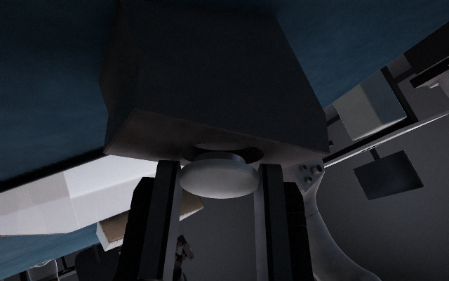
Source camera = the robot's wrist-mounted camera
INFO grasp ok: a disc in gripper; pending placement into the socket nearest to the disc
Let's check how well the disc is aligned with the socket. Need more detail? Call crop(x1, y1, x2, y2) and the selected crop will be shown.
crop(150, 90, 330, 270)
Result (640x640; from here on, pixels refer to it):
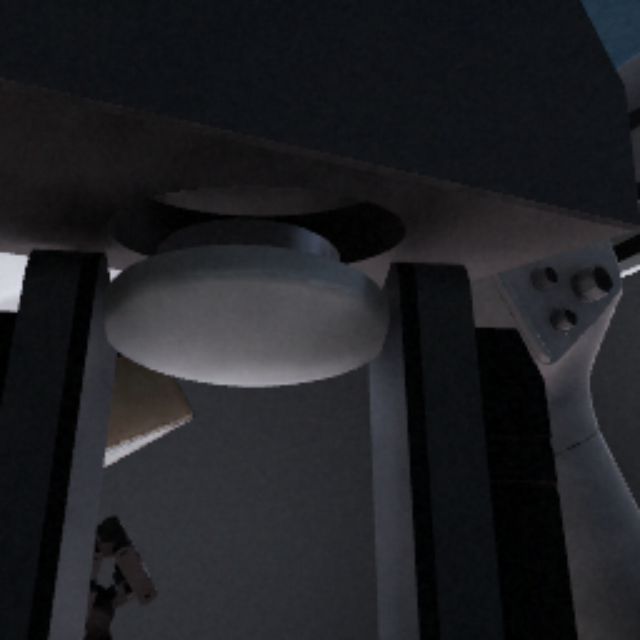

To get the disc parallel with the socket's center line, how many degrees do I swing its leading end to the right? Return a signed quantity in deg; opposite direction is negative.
-1.0
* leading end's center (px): [248, 262]
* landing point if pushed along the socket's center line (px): [248, 235]

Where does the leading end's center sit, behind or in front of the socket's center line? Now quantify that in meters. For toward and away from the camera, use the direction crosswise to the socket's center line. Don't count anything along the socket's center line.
0.0004 m behind

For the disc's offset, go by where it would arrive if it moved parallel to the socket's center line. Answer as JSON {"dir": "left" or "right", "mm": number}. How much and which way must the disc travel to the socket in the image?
{"dir": "right", "mm": 0.9}
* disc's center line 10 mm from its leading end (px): [244, 353]
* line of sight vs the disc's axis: 64.4°

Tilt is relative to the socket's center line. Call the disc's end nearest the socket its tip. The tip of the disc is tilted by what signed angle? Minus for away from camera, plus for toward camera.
-10.6°

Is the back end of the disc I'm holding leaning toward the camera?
Yes.
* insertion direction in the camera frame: [0.01, -0.94, 0.33]
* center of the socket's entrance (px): [257, 234]
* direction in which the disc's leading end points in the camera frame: [0.03, -0.86, 0.50]
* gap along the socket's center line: 0.0029 m
